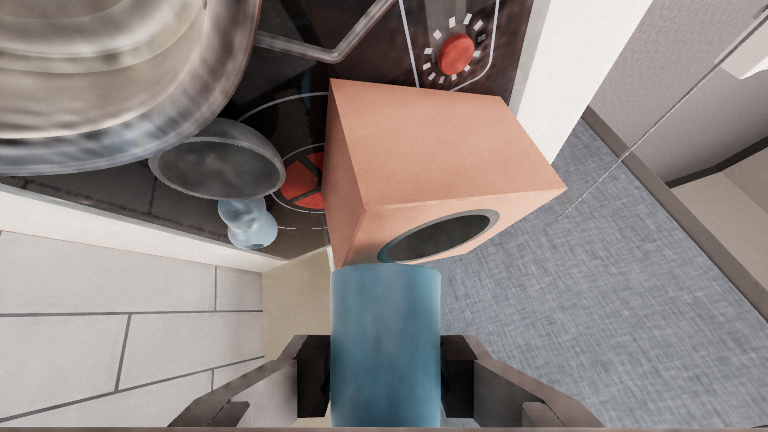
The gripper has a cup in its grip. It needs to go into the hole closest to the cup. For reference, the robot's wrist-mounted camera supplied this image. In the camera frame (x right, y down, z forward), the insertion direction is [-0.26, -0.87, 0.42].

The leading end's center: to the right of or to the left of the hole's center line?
left

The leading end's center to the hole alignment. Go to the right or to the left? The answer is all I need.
right

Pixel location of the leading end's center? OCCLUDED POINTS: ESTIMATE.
[385, 276]

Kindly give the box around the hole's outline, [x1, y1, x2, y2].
[386, 214, 490, 260]

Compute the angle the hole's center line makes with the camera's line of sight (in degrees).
75

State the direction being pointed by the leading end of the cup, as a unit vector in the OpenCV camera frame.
[0.00, -0.90, 0.43]

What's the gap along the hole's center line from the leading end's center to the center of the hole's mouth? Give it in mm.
8 mm

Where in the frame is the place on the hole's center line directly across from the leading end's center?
[444, 258]

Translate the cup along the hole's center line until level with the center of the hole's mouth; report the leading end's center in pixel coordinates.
[380, 257]
